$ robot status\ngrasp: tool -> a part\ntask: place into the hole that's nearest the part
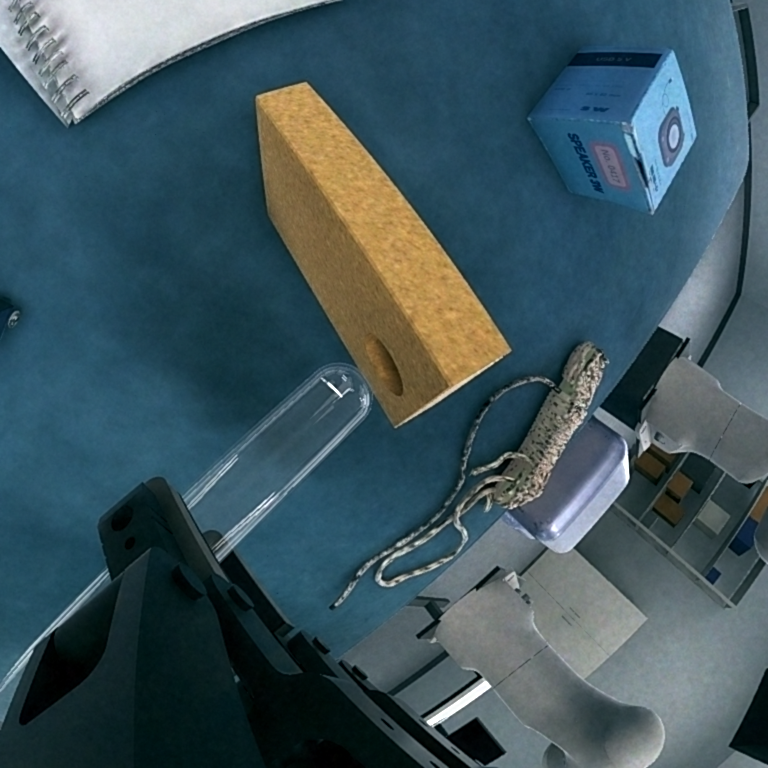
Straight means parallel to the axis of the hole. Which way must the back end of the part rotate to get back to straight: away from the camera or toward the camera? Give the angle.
Away from the camera, 13.8°
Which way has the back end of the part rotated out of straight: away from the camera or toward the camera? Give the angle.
Toward the camera, 13.8°
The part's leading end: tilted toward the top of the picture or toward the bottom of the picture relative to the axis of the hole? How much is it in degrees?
12.9° up
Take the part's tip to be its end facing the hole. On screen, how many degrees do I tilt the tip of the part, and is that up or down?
12.9°, down
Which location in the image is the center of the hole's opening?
x=383, y=364
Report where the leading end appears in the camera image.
x=361, y=375
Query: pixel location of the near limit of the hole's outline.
x=393, y=359
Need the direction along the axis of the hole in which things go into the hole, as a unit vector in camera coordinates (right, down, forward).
[0.84, -0.47, 0.26]
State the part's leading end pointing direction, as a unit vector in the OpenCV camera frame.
[0.63, -0.62, 0.47]
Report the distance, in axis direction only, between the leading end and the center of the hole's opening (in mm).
7.1
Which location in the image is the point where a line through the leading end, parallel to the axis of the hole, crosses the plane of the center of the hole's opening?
x=381, y=364
